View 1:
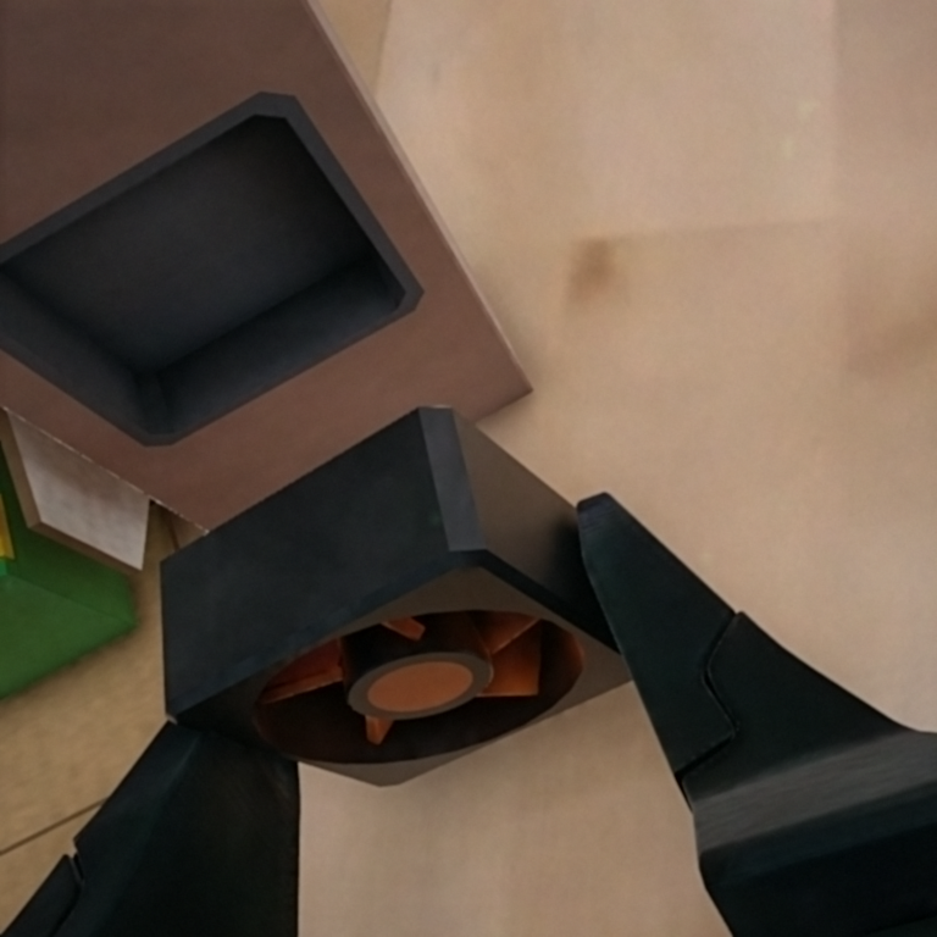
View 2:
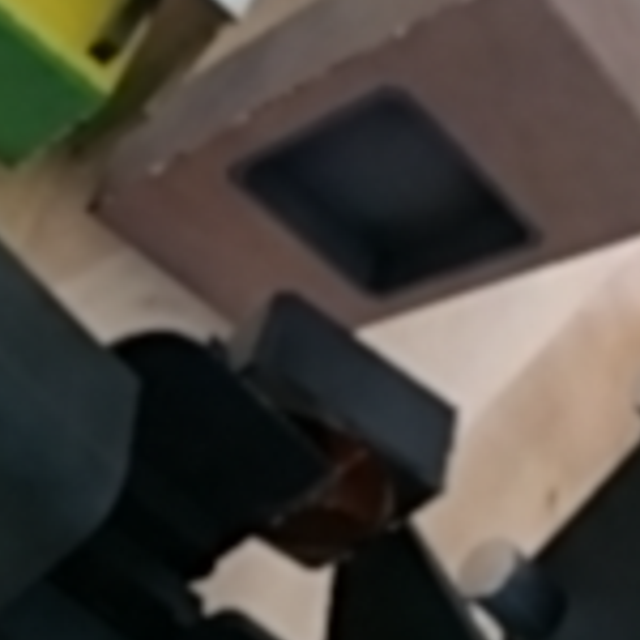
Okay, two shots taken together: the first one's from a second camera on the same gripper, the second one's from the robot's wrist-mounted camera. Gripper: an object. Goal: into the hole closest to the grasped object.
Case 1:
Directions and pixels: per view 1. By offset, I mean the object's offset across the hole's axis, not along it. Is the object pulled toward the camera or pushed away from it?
pushed
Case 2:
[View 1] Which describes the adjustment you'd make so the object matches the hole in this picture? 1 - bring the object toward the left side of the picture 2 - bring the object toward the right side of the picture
1
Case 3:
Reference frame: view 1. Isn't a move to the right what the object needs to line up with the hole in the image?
No
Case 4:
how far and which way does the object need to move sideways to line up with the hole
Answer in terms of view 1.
10.7 mm left
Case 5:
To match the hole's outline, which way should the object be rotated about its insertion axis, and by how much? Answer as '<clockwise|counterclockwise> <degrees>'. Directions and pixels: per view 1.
clockwise 12.7
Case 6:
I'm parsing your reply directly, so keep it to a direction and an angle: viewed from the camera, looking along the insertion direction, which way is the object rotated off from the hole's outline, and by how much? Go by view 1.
counterclockwise 12.7°
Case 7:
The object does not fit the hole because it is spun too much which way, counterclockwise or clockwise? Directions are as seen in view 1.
counterclockwise
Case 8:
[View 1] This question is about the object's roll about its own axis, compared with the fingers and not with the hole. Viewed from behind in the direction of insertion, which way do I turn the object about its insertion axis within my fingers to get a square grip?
Clockwise
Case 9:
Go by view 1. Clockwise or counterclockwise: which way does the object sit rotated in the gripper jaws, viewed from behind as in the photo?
Counterclockwise
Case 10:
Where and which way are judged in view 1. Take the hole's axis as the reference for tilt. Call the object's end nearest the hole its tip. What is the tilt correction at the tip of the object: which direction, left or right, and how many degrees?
Left, 10.0°
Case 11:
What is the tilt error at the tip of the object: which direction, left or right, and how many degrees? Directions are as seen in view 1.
Right, 10.0°
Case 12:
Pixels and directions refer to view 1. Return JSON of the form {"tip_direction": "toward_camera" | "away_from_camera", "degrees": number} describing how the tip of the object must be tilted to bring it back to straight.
{"tip_direction": "toward_camera", "degrees": 6.9}
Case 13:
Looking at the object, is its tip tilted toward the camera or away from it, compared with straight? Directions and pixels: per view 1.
away
